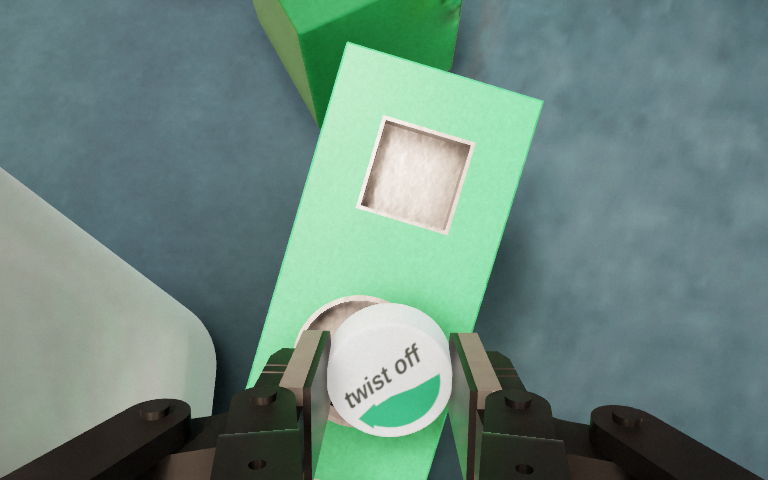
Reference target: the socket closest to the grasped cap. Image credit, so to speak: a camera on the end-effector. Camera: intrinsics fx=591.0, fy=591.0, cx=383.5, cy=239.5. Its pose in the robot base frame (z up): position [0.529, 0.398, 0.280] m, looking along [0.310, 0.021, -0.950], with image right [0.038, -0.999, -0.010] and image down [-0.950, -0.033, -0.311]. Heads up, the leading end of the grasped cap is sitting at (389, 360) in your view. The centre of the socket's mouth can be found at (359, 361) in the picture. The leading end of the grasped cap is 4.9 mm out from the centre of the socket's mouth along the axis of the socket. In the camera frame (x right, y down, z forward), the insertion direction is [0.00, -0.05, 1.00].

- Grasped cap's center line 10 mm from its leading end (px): (389, 378)
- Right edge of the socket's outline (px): (421, 361)
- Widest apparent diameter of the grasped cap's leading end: 122 px
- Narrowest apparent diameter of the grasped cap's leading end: 111 px
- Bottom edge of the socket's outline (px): (359, 422)
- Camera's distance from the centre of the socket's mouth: 16.8 cm
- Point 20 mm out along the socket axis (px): (356, 382)
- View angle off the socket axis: 14.8°
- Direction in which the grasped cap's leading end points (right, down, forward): [0.01, -0.26, 0.97]
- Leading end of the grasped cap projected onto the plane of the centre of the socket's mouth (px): (389, 355)
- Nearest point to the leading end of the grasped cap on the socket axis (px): (358, 366)
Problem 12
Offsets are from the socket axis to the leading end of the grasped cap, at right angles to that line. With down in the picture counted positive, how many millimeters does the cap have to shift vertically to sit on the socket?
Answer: 2 mm
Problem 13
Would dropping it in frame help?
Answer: Yes
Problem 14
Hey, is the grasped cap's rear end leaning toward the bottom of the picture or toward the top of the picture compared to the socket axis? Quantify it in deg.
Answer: Down, 12.2°
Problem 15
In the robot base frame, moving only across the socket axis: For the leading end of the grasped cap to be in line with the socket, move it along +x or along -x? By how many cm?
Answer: -x, 0.2 cm
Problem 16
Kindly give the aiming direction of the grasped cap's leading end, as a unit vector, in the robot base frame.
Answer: [0.55, 0.02, -0.84]
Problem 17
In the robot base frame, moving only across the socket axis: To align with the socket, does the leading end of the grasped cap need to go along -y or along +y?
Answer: +y
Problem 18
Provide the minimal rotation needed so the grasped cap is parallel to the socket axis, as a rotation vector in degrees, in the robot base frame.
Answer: [0, 12, 0]
